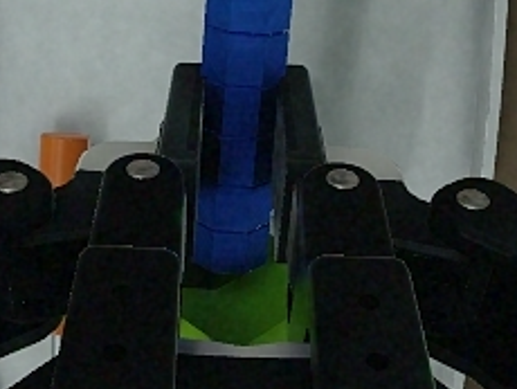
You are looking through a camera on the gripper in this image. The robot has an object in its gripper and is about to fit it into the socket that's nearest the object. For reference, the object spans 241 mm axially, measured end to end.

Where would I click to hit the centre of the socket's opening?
(198, 262)
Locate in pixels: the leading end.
(227, 255)
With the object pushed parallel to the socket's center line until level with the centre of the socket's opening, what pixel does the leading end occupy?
(226, 260)
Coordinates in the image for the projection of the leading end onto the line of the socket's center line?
(198, 257)
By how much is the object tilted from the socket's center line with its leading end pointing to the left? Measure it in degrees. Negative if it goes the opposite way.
1.1
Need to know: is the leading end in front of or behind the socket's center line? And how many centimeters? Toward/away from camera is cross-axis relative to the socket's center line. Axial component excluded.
0.1 cm behind
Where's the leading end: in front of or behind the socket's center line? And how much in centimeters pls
0.1 cm behind
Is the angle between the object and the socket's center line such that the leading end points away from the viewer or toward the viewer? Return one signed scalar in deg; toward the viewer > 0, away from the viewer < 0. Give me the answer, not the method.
4.0
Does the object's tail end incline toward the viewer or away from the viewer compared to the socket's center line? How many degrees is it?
4.0 degrees away
